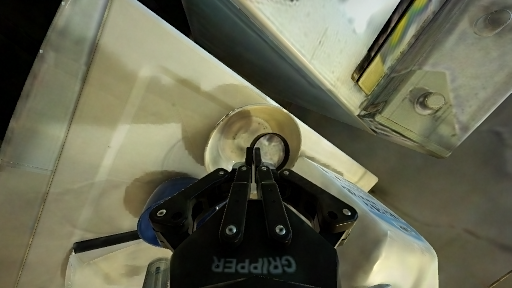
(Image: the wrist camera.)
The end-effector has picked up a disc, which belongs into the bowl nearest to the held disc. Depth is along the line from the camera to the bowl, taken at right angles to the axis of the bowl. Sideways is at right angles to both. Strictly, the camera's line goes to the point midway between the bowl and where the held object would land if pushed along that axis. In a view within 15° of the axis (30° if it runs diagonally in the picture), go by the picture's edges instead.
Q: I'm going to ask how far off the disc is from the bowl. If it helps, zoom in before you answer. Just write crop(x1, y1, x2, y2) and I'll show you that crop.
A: crop(130, 10, 360, 240)
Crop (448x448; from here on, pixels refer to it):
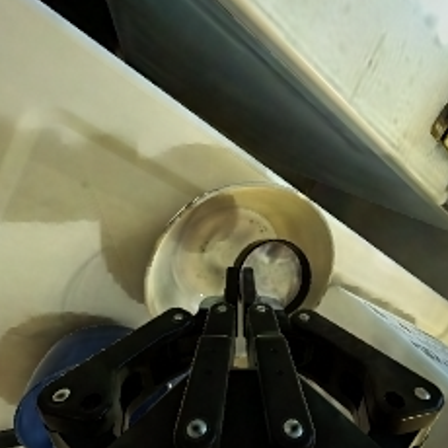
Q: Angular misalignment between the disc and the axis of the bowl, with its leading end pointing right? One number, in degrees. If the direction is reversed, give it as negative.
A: -10.7
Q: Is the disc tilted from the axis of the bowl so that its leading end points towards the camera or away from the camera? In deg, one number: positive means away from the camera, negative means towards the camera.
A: 16.1
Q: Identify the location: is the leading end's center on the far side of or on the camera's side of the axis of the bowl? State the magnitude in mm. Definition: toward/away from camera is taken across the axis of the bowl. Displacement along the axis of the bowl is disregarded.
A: 7.5 mm to the camera's side
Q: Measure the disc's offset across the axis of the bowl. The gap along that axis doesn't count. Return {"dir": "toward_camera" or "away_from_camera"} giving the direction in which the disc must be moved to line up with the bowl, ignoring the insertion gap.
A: {"dir": "away_from_camera"}
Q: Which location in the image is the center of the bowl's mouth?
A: (248, 283)
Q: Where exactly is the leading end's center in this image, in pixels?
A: (267, 276)
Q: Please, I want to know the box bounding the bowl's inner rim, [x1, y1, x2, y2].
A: [149, 186, 332, 357]
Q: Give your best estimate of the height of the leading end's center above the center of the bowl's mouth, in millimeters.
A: 16.5
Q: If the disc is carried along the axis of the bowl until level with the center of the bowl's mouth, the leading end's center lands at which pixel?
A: (258, 265)
